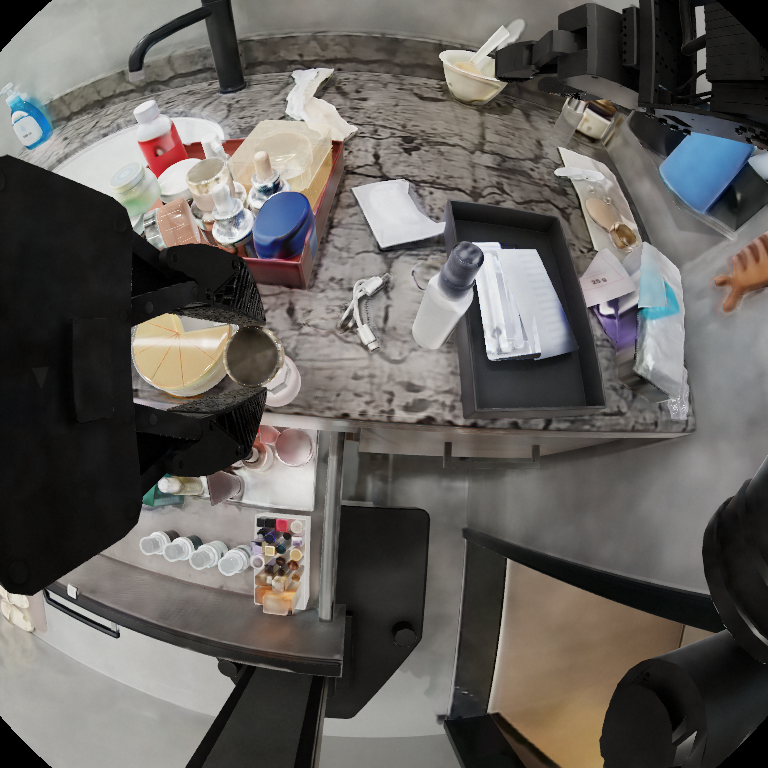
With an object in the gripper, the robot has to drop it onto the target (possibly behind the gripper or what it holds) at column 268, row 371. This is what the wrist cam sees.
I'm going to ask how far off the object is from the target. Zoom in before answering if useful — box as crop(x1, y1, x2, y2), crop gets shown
crop(210, 300, 310, 400)
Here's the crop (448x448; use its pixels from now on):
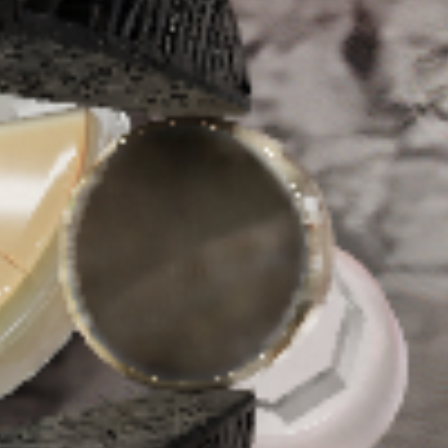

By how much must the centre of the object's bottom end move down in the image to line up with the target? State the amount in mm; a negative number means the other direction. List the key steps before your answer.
Leading end at [207, 252], target at [262, 318]
Gap along the axis ≈ 30.1 mm
Pushed straight on, it lands at [261, 325]
Its miss has a component of 6.4 px down in the image
Scale that way ≈ 6.57 px/mm
Offset = 6.4 / 6.57 = 1.0 mm
Final answer: -1.0

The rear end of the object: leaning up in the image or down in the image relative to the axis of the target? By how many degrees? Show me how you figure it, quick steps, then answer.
Leading end at [207, 252]
10 mm back along its center line: [188, 253]
If it were straight, that would be at [187, 224]
The difference has a component of 27.7 px down in the image
At about 7.75 px/mm, that's 27.7 / 7.75 = 3.6 mm
Its rear end leans asin(3.6 / 10) = 21° that way, so its leading end points up in the image
Final answer: Down, 21°
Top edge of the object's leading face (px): [213, 120]
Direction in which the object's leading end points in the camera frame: [-0.12, -0.09, 0.99]
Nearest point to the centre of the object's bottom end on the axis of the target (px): [209, 245]
